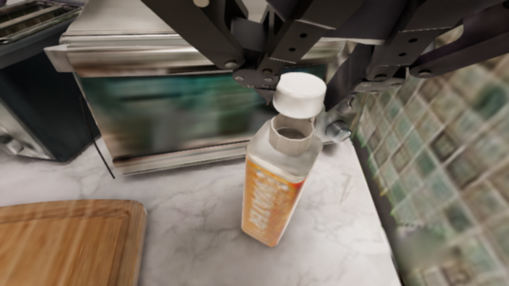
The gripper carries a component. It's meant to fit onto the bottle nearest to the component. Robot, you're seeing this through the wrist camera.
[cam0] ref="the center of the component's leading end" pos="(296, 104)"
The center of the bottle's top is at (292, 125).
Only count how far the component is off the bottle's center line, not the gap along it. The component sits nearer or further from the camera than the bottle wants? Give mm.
Further, 17.7 mm.

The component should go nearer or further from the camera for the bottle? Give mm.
Nearer, 17.7 mm.

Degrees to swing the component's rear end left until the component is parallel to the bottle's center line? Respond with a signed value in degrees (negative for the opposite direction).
-4

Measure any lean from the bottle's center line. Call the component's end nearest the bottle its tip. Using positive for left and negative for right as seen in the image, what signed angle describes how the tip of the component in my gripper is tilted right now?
-4°

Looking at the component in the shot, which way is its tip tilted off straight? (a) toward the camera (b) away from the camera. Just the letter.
a

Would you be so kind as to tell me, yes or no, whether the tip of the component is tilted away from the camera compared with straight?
No
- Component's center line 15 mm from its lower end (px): (299, 89)
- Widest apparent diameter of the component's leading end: 49 px
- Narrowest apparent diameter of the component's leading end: 27 px
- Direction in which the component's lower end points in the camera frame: [-0.03, 0.74, 0.68]
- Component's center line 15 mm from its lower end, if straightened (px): (300, 89)
